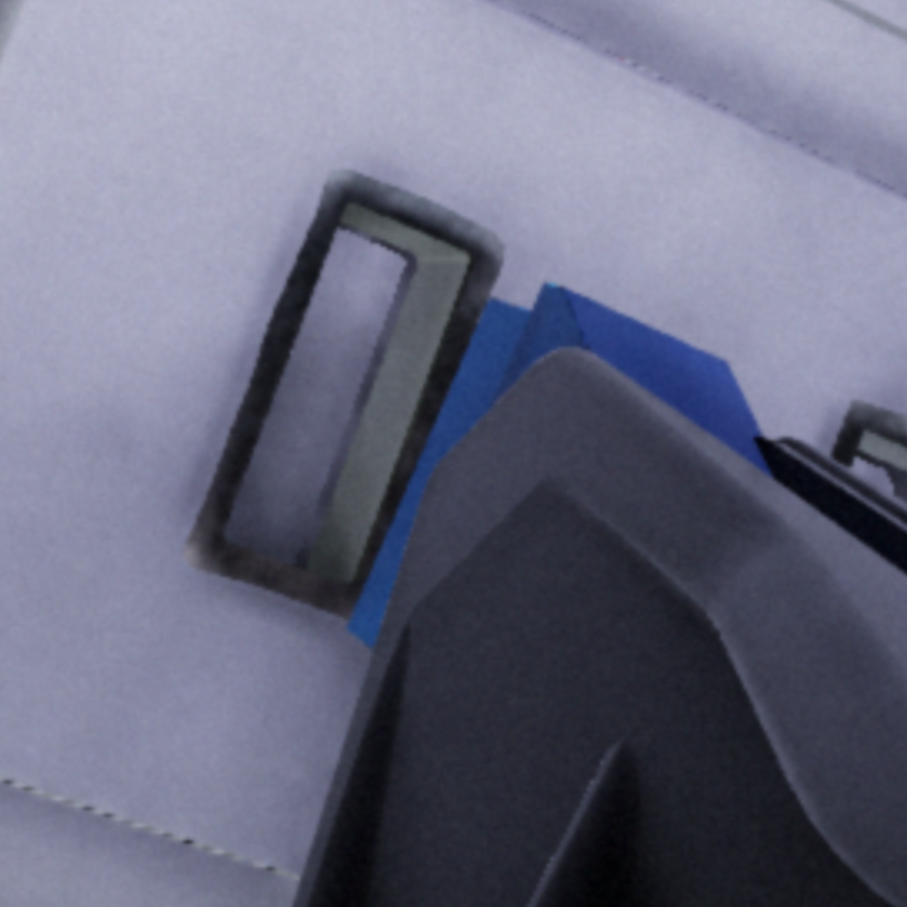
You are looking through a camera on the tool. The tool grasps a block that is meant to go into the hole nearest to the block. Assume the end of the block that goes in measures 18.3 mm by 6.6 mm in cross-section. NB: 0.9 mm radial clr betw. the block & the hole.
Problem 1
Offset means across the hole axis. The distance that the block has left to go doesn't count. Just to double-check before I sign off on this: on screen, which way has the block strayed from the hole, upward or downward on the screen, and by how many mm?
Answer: Downward, 4 mm

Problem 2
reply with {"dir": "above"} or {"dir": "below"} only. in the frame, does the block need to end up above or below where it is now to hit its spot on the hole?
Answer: {"dir": "above"}

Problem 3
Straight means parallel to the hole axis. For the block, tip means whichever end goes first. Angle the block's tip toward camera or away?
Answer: toward

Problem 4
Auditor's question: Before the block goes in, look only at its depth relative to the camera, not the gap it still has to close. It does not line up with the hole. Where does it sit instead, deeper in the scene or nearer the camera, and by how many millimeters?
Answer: Deeper in the scene, 1 mm

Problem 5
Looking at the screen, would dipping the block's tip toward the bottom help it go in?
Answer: Yes

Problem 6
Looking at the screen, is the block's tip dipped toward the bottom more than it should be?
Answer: No

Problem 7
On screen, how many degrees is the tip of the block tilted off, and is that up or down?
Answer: 7.1°, up
